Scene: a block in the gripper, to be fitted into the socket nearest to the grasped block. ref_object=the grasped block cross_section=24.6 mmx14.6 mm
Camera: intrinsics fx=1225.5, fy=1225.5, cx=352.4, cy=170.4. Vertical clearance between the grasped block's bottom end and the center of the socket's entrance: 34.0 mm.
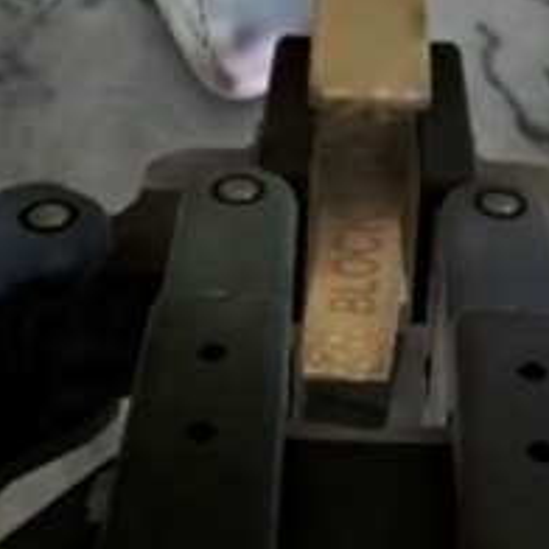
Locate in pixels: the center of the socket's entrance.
(341, 387)
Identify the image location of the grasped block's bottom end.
(346, 317)
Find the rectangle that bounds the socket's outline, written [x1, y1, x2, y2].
[270, 311, 407, 471]
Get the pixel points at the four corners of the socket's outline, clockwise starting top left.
(311, 311), (407, 334), (373, 471), (270, 445)
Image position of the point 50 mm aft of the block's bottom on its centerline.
(360, 144)
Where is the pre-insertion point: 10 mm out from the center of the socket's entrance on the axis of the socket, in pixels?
(343, 364)
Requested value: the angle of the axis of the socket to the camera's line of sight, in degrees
26°
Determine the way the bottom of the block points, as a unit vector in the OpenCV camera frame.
[-0.04, 0.59, 0.81]
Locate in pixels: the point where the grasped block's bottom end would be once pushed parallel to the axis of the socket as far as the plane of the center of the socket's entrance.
(339, 402)
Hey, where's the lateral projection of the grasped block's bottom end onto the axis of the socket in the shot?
(348, 301)
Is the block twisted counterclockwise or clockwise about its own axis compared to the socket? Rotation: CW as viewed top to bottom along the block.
Counterclockwise
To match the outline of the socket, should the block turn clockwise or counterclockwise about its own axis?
Clockwise
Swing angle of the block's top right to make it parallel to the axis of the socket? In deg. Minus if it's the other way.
0
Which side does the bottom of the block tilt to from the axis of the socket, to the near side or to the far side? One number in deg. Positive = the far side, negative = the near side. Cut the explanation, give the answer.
0
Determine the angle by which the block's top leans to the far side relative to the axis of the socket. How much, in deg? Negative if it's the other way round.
0
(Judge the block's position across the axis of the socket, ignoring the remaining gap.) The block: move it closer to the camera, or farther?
Farther
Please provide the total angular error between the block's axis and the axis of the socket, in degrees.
0°
